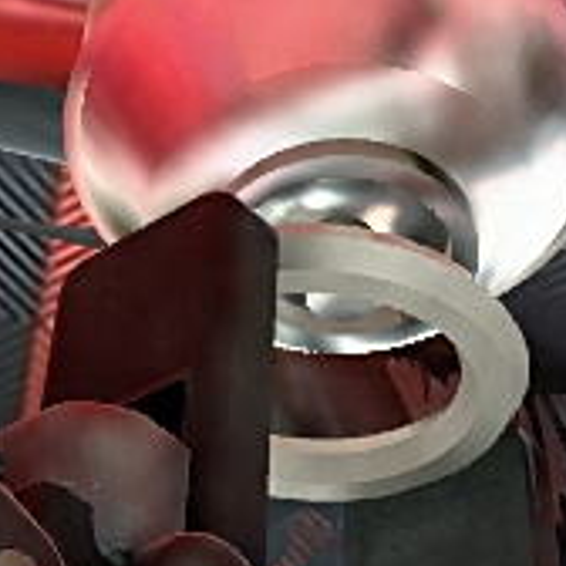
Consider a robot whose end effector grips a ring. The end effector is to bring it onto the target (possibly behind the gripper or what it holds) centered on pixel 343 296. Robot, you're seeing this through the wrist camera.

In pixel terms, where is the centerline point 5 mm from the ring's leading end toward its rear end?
(313, 391)
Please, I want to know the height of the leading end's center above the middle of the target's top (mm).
13.2
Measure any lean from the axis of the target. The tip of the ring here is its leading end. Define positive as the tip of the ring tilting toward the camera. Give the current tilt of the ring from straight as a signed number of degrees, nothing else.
6
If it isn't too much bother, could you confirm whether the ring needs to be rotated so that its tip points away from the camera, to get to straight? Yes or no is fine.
Yes
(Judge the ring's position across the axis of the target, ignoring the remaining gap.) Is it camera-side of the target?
Yes.
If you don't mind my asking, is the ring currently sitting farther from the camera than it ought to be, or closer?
closer
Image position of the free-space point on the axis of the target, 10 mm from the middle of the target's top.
(346, 364)
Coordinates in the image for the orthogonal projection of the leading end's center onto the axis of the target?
(347, 387)
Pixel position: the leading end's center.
(314, 350)
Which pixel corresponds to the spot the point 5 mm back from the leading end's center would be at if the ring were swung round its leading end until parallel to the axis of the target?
(315, 387)
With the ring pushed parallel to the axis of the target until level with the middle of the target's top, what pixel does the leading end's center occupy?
(312, 259)
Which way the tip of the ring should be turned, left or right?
It should be turned to the left.
